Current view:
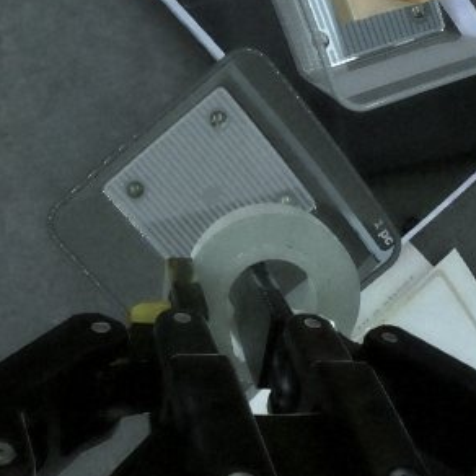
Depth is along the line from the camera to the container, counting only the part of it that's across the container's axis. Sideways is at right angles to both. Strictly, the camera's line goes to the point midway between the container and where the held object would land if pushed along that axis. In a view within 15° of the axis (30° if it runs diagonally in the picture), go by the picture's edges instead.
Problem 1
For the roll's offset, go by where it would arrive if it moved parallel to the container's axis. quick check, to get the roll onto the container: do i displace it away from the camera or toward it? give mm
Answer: toward the camera, 14 mm
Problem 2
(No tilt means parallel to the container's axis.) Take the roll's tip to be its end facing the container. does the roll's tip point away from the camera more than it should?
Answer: yes
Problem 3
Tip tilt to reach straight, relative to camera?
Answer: 5° toward the camera.
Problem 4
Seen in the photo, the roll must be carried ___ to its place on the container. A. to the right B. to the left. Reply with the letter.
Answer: B
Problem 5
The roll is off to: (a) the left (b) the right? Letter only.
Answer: b
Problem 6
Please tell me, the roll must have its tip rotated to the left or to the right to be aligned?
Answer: To the left.
